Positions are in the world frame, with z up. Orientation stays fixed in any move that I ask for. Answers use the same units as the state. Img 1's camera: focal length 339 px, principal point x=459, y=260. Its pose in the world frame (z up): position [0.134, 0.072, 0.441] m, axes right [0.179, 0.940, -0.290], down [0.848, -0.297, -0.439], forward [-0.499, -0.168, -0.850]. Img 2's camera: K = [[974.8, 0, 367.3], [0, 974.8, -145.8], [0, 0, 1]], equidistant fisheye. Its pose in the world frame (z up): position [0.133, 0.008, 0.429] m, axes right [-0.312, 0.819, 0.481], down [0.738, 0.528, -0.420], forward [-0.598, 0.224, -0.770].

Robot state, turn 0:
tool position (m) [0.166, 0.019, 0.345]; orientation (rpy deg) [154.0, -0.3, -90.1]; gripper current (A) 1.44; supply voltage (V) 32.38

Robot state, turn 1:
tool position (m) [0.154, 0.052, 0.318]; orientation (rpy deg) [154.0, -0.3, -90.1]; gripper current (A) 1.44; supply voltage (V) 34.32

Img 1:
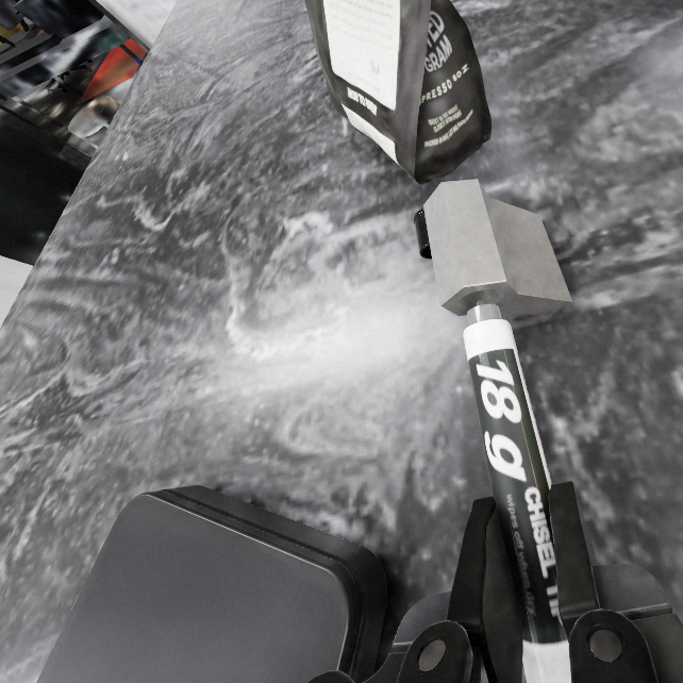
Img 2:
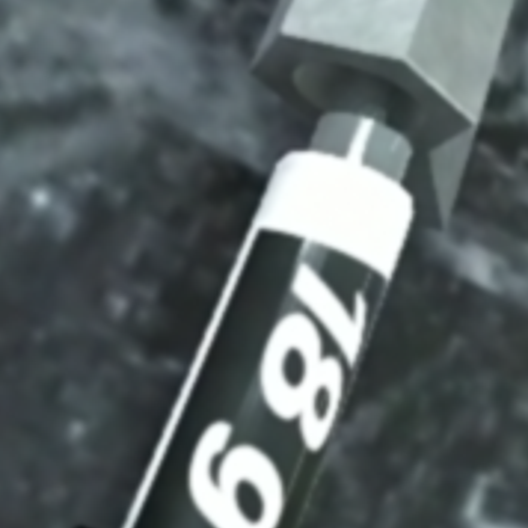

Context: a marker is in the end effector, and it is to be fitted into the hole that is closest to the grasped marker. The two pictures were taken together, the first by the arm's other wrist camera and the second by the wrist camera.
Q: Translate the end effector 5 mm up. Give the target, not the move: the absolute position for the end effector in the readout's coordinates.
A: [0.154, 0.052, 0.323]

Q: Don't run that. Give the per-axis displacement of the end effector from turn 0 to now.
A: [-0.012, 0.033, -0.027]

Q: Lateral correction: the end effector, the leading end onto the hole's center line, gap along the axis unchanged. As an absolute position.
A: [0.154, 0.051, 0.313]
